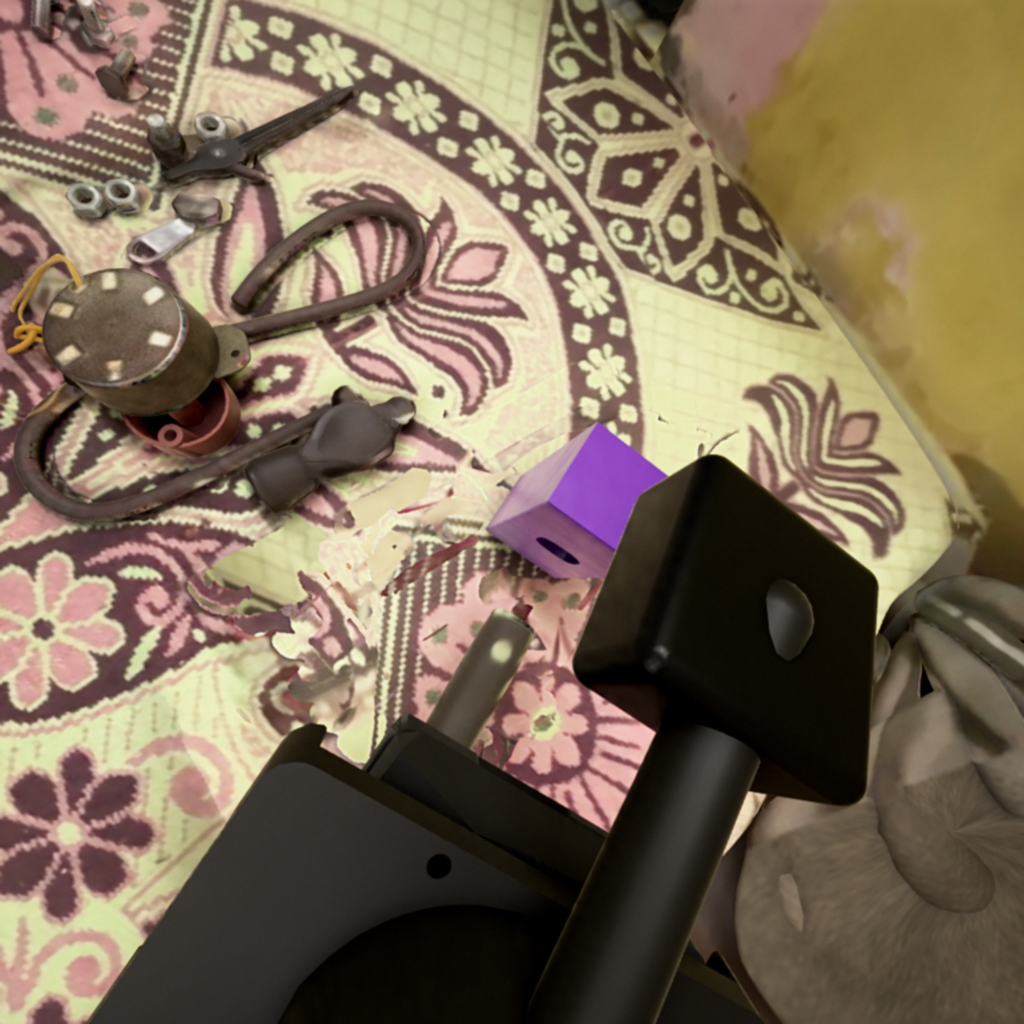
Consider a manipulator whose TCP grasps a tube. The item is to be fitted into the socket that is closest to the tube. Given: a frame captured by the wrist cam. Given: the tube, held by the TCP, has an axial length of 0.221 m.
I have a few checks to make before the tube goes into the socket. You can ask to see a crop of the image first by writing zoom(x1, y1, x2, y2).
zoom(270, 510, 620, 860)
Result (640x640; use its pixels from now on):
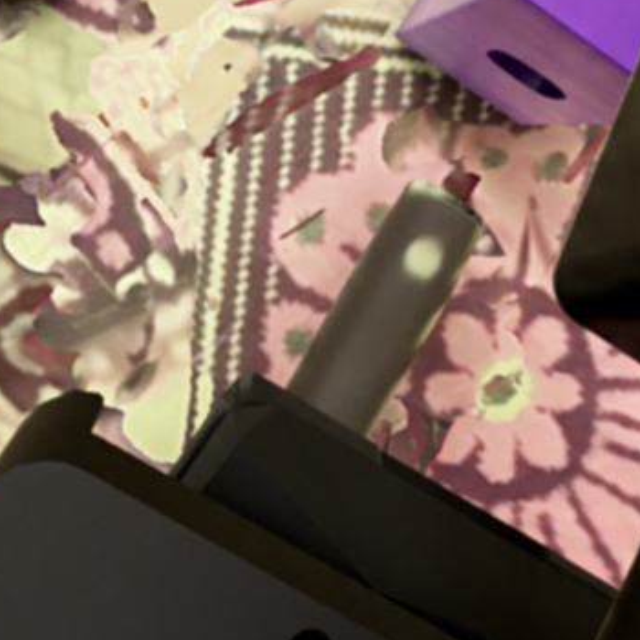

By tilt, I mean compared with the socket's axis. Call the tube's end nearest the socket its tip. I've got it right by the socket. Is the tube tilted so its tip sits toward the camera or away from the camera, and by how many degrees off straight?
Tip away from the camera, 4.2°

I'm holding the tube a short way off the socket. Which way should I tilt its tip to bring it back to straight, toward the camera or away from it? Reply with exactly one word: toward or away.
toward

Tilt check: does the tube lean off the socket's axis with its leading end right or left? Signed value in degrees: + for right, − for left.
-1.4

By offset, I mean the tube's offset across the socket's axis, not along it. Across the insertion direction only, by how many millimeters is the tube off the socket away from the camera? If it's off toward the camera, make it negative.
-5.7 mm

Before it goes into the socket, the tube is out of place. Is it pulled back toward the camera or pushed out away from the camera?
Pulled back
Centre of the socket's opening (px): (525, 75)
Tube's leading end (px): (449, 198)
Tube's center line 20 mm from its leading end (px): (401, 282)
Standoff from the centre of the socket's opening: 33.3 mm
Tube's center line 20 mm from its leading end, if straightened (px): (399, 281)
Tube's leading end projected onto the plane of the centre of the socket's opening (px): (528, 69)
